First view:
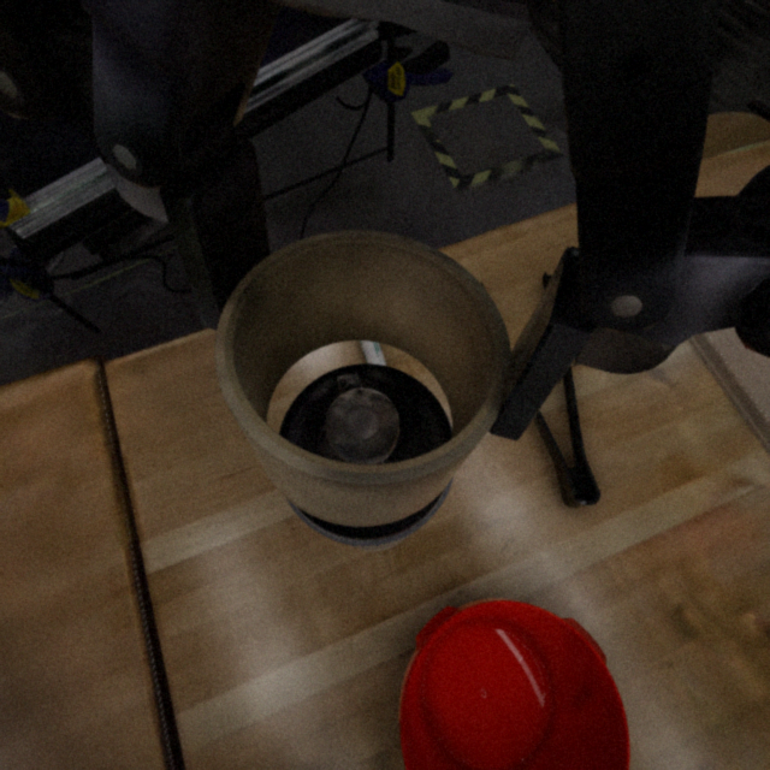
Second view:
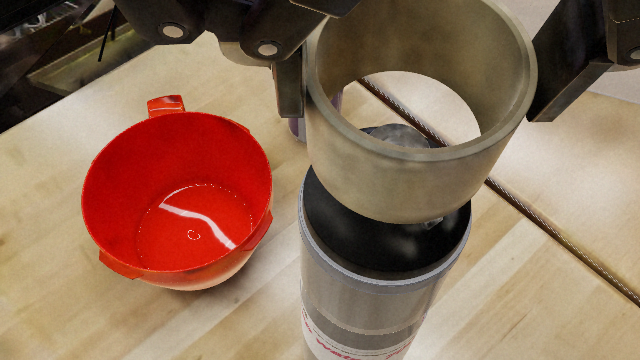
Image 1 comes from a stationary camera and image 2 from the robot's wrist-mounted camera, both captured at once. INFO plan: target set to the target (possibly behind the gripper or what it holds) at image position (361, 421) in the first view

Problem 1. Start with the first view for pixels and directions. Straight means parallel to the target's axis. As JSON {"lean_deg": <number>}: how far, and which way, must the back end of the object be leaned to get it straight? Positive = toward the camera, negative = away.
{"lean_deg": 5}
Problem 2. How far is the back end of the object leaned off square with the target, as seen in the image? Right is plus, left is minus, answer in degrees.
5°
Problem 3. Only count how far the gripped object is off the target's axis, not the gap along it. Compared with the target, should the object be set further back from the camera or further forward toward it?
Further back
